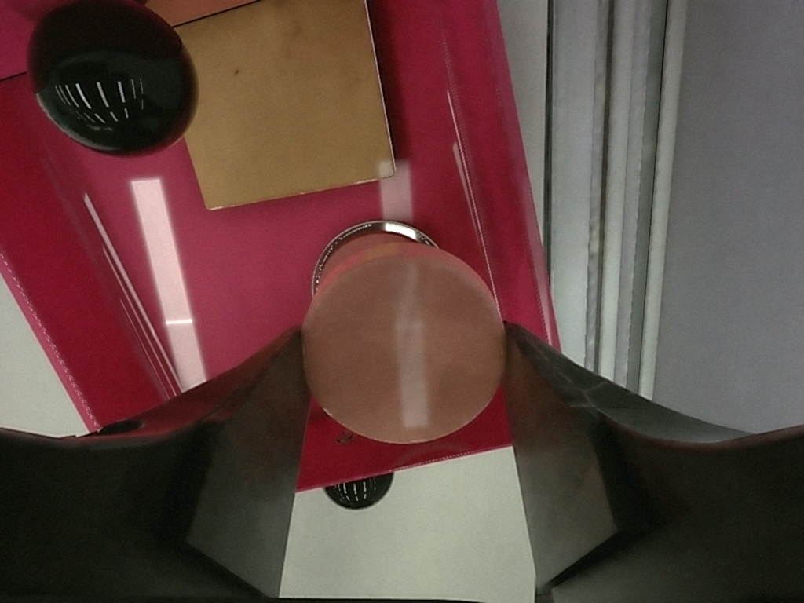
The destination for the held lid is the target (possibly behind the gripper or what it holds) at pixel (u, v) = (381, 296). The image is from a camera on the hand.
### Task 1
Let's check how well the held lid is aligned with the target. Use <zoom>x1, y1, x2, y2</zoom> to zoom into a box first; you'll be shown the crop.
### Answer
<zoom>250, 150, 590, 490</zoom>
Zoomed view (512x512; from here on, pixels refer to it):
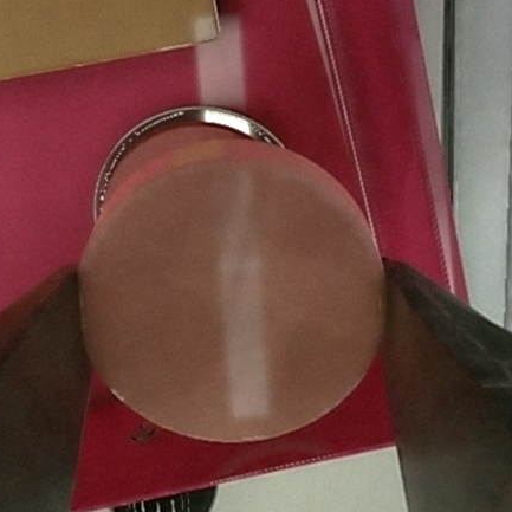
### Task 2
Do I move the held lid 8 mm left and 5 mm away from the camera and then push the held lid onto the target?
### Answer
Yes. It's already straight, so go ahead.
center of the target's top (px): (199, 221)
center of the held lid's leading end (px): (231, 281)
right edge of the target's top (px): (296, 228)
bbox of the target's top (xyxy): [103, 126, 295, 307]
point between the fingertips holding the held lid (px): (231, 254)
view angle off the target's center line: 19.5°
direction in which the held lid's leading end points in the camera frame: [0.02, -0.34, 0.94]
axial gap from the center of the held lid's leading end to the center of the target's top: 47 mm
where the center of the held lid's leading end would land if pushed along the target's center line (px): (232, 205)
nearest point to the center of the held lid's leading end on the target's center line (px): (188, 301)
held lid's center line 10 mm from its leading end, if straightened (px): (231, 303)
